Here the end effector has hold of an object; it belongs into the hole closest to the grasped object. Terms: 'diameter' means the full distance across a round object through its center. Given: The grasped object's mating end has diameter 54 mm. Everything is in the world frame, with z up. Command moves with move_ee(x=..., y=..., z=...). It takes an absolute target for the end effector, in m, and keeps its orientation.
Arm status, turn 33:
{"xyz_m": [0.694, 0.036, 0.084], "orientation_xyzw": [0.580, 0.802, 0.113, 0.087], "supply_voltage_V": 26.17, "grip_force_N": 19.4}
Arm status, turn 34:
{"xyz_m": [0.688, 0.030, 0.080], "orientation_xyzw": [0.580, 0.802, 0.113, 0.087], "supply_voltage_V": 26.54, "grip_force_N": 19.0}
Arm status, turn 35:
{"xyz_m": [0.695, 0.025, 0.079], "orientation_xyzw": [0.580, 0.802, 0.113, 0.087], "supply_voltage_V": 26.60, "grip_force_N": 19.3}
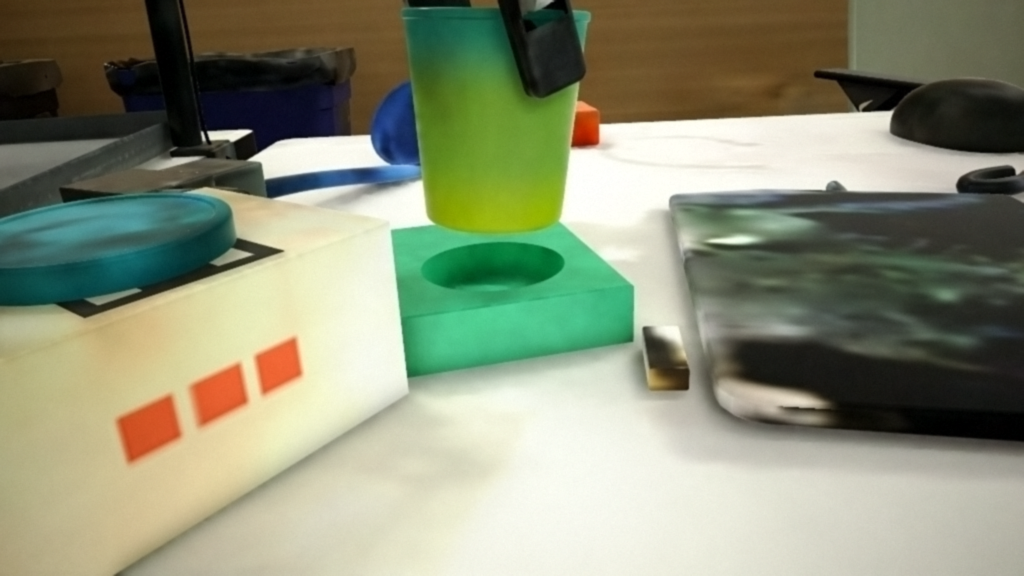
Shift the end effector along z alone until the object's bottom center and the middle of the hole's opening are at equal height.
move_ee(x=0.695, y=0.025, z=0.058)
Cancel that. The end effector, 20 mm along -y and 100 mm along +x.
move_ee(x=0.795, y=0.005, z=0.079)
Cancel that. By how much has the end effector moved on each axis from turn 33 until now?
[0.001, -0.011, -0.005]
